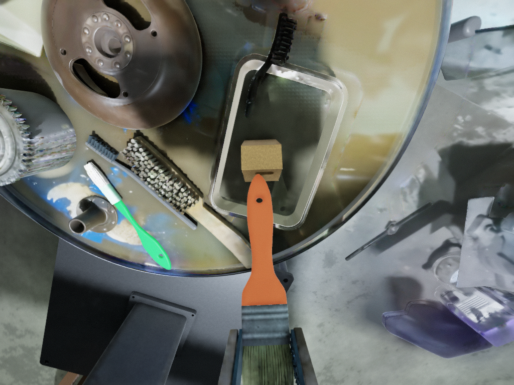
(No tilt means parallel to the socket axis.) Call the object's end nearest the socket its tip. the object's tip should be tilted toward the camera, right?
yes
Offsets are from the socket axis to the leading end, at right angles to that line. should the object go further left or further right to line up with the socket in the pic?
further right
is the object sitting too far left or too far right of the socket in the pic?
too far left
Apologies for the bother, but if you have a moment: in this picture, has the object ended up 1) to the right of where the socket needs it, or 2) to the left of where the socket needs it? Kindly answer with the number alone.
2
